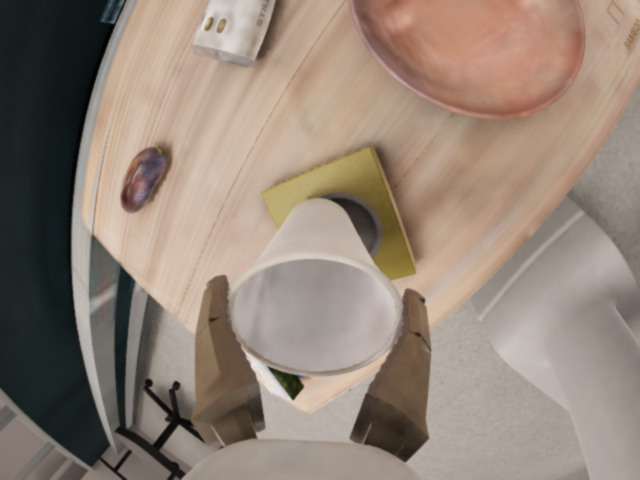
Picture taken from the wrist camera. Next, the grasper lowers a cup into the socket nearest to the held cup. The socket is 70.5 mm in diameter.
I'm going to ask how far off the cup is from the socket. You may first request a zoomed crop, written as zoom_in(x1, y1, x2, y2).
zoom_in(100, 90, 410, 400)
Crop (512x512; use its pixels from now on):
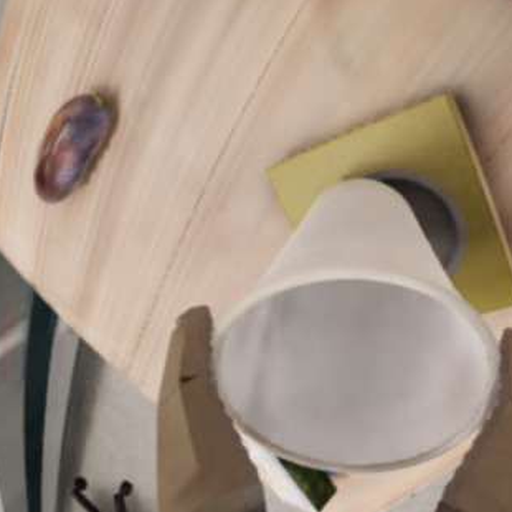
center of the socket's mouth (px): (398, 235)
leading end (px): (361, 227)
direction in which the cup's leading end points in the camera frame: [0.01, -0.50, 0.86]
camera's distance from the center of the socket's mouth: 28.3 cm
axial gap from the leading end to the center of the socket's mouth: 10.1 mm
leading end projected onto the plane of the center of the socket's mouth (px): (365, 221)
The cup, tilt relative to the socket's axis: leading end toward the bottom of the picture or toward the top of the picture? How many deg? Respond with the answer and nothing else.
up, 7°
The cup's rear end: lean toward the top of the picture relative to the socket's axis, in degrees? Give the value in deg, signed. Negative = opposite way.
-7
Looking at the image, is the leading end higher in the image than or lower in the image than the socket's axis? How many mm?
higher, 7.1 mm
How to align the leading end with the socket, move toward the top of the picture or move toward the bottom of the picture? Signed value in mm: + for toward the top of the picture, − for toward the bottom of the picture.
-7.1
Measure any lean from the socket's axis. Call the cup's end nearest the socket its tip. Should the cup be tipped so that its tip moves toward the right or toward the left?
Its tip should move toward the right.
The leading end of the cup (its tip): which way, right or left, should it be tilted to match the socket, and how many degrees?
Right, 15°
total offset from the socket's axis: 21.2 mm
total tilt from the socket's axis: 17°
